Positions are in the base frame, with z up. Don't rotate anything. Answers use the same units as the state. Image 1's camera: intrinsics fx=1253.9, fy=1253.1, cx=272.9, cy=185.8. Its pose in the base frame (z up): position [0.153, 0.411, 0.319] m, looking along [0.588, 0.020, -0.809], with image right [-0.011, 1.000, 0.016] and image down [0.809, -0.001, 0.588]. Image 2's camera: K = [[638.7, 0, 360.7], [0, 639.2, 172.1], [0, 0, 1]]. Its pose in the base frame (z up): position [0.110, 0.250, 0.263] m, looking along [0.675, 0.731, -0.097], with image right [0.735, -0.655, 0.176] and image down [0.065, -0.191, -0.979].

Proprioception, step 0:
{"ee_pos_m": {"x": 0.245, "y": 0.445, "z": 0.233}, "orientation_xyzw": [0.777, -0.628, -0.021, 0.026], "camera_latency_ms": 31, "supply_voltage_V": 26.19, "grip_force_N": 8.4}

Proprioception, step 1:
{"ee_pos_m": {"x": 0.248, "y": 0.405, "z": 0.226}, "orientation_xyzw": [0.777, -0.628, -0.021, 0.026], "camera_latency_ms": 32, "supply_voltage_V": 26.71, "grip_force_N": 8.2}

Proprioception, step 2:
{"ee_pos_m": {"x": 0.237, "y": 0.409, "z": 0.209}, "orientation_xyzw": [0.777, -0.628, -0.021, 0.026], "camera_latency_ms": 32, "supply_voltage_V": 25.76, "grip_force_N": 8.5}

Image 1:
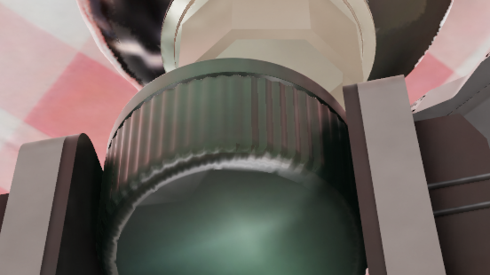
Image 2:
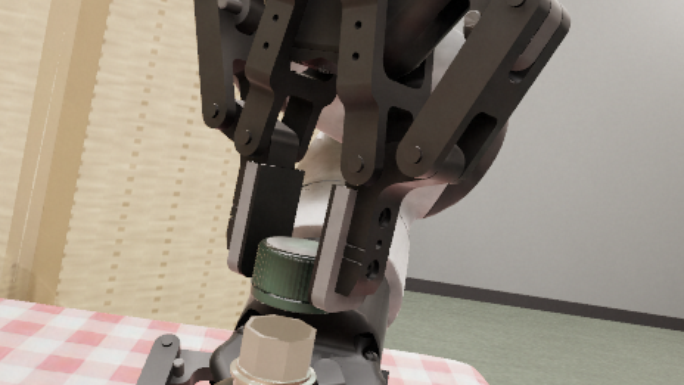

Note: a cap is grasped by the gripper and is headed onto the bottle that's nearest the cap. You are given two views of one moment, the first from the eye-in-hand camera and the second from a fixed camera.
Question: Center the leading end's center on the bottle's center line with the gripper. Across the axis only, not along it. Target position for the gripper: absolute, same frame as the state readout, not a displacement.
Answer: {"x": 0.237, "y": 0.413, "z": 0.209}
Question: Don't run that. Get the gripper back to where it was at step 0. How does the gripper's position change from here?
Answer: {"x": 0.008, "y": 0.036, "z": 0.024}
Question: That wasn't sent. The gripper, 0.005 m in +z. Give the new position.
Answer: {"x": 0.237, "y": 0.409, "z": 0.214}
